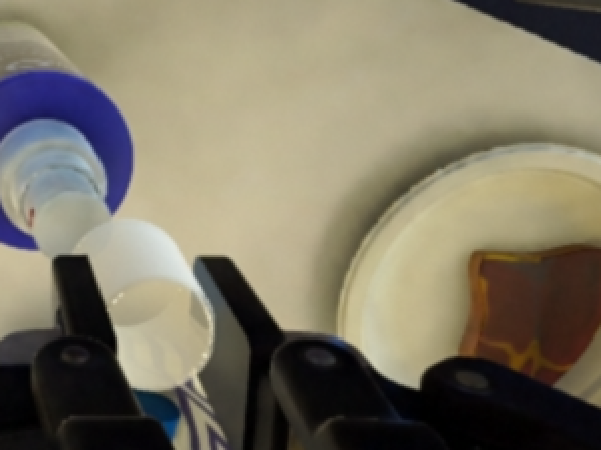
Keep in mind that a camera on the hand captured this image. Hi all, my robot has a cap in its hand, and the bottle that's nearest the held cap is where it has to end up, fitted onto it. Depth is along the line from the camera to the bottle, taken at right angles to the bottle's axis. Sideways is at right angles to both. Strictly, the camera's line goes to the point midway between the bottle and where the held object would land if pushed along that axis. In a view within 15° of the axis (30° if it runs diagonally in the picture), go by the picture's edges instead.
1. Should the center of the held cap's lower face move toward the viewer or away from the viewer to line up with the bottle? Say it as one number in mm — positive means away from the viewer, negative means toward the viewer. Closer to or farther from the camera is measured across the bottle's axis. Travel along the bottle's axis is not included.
-11.1
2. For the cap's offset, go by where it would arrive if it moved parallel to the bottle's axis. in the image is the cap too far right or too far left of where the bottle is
too far right
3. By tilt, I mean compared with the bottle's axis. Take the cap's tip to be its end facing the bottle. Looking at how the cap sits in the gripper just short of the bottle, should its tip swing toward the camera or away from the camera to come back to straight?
Its tip should swing 5° toward the camera.
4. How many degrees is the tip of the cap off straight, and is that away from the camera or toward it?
5°, away from the camera
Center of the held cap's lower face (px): (125, 275)
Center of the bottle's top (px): (73, 228)
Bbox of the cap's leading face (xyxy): [67, 219, 183, 329]
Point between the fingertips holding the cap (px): (137, 298)
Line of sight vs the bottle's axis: 22 degrees
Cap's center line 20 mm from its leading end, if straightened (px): (148, 317)
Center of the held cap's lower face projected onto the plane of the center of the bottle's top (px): (116, 259)
